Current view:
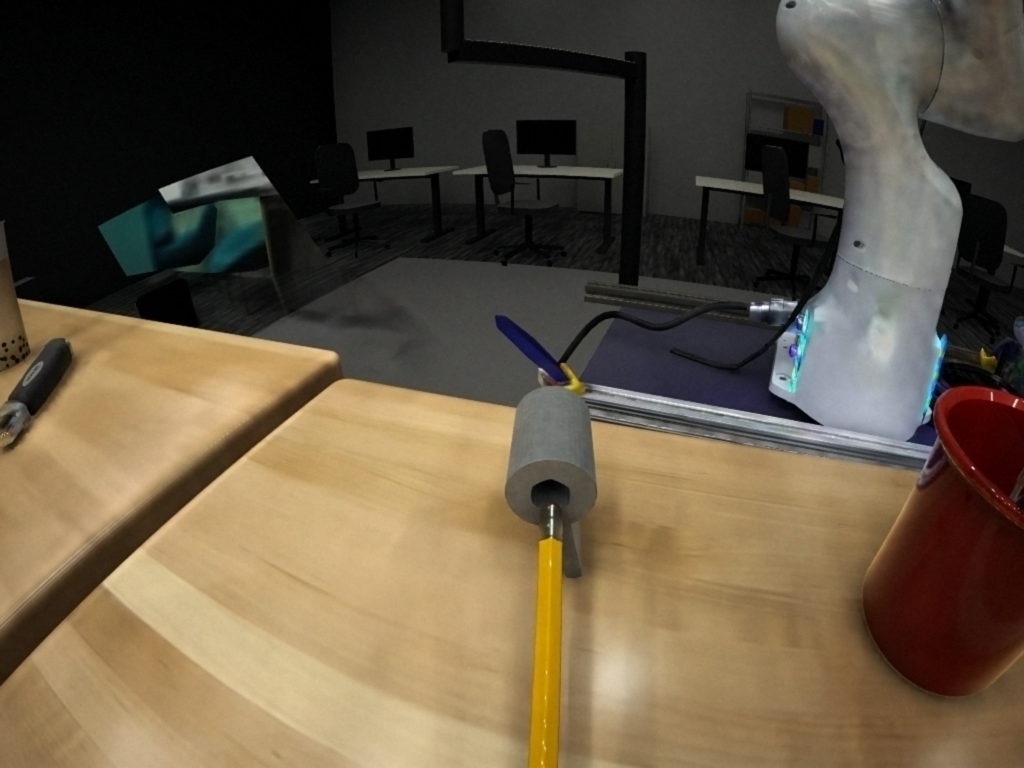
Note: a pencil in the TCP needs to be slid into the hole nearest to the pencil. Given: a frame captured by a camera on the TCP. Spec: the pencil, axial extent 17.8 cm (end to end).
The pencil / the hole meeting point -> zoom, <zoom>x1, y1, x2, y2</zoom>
<zoom>500, 480, 630, 610</zoom>
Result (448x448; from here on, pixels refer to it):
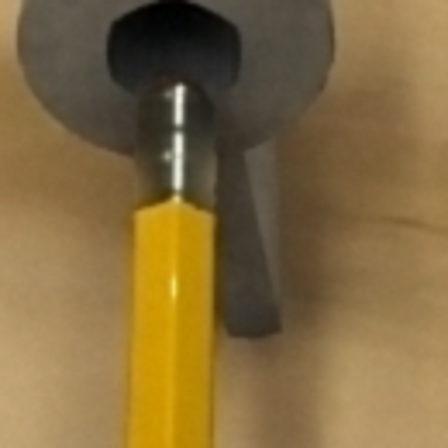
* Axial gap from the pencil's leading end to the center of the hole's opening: 2 mm
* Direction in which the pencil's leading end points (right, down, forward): [0.07, -0.60, 0.80]

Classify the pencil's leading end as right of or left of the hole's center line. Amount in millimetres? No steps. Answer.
0 mm

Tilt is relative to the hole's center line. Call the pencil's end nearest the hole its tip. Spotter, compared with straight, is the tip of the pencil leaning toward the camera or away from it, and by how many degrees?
Toward the camera, 7.7°
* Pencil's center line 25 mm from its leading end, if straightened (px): (169, 300)
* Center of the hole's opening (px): (175, 53)

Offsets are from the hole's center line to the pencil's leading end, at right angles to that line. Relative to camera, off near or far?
Far
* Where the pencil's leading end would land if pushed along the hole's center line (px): (176, 79)
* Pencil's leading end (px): (175, 94)
